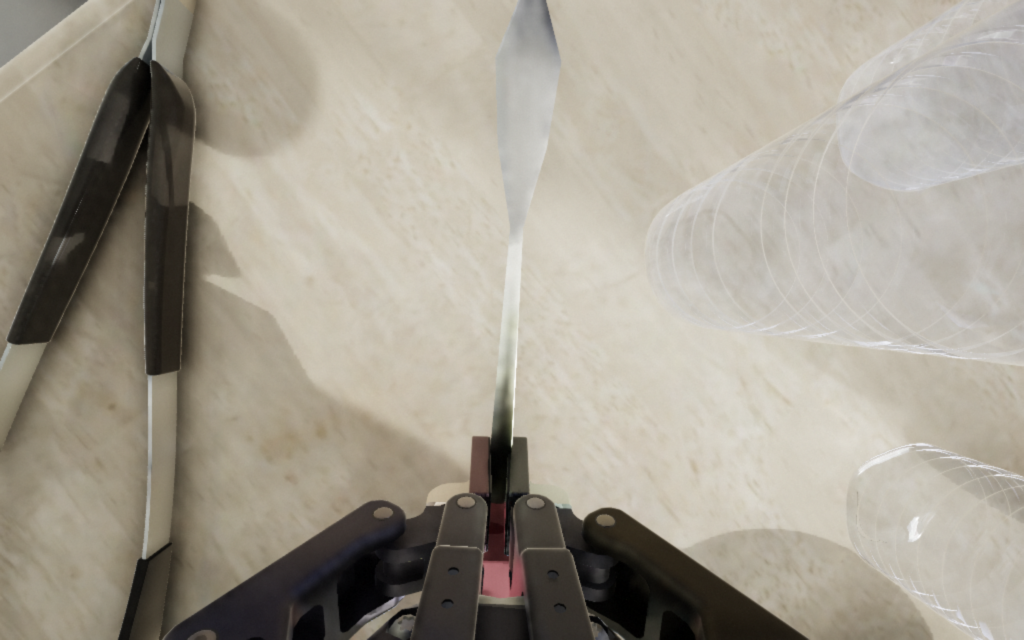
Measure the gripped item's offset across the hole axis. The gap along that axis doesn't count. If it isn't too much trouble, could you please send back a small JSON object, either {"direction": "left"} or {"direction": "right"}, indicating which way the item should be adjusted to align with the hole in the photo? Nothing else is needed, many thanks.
{"direction": "left"}
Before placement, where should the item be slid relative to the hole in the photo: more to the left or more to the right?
It should be slid more to the left.
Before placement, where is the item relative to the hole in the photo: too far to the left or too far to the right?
It's too far to the right.
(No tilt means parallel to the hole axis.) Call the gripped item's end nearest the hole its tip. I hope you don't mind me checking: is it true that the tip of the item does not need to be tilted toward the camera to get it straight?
Yes
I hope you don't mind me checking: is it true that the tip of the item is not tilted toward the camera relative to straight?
No
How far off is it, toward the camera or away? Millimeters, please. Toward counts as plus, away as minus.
-1.6 mm
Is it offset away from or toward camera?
Away
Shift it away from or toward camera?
Toward
